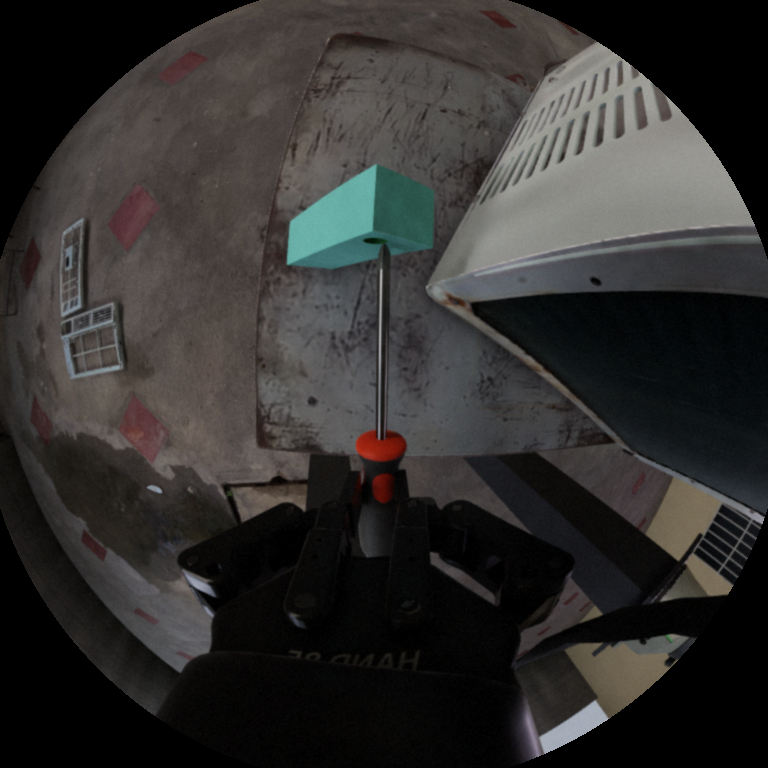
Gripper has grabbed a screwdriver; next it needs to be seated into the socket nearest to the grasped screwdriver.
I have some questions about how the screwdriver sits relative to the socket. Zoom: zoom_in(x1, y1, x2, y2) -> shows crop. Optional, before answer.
zoom_in(340, 210, 440, 310)
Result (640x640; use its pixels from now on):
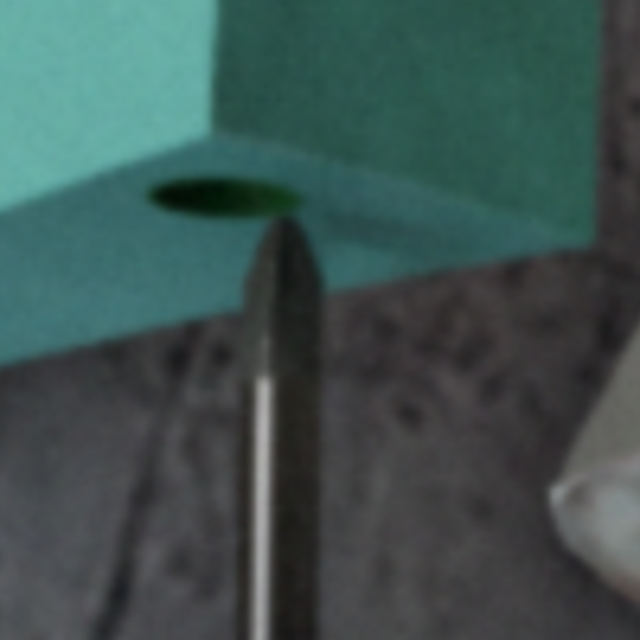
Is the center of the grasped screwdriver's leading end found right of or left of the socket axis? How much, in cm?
Right, 0.42 cm
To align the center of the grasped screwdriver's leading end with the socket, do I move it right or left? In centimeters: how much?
Left, 0.42 cm
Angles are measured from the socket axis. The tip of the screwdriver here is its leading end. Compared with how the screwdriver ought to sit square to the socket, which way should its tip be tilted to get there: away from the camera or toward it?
Away from the camera
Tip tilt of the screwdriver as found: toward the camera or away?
As found, the tip is tilted 6° toward the camera.
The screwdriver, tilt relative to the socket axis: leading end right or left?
Left
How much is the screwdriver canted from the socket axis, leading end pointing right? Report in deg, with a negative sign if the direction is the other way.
-2
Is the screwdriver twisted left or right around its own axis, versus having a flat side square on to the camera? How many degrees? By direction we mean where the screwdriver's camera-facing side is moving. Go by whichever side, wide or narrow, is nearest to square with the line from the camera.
Hard to tell from this view: somewhere between 13° right and 47° right. A closer look or another angle would help.
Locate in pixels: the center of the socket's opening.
[224, 198]
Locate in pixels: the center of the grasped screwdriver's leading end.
[284, 217]
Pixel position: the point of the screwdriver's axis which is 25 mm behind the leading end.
[278, 563]
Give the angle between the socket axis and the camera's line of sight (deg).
75°
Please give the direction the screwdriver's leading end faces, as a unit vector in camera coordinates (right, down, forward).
[0.02, -0.94, -0.35]
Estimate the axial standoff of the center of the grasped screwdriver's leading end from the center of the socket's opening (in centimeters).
0.11 cm
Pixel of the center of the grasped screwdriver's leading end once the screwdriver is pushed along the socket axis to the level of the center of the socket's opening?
[285, 202]
